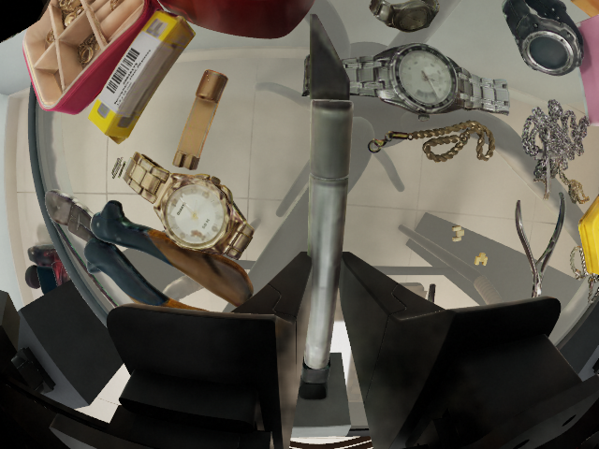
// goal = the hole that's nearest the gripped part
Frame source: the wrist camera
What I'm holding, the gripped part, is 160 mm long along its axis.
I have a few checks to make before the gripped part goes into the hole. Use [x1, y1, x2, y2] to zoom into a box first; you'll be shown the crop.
[260, 310, 370, 420]
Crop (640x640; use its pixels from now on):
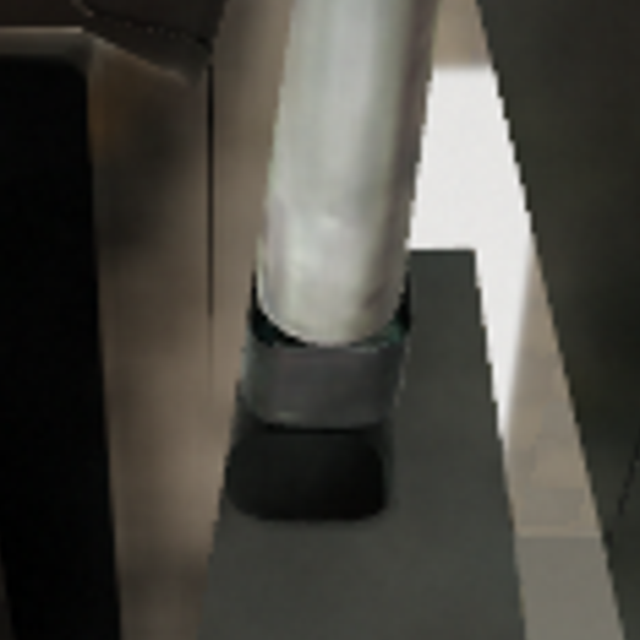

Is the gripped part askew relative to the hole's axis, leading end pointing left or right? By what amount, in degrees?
right, 1°

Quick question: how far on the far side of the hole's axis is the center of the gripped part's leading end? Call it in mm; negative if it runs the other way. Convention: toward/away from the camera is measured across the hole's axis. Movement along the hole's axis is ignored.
-2.2

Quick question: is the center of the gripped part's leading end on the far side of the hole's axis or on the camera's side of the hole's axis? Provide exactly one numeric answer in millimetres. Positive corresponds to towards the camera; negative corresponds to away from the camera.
+2.2

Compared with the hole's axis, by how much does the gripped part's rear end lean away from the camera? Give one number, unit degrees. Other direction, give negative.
+1
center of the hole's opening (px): (309, 454)
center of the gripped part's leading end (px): (321, 372)
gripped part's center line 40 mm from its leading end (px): (345, 98)
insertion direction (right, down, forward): [-0.02, 0.87, 0.48]
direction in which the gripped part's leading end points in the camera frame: [-0.01, 0.89, 0.46]
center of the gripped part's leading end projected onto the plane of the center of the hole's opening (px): (308, 472)
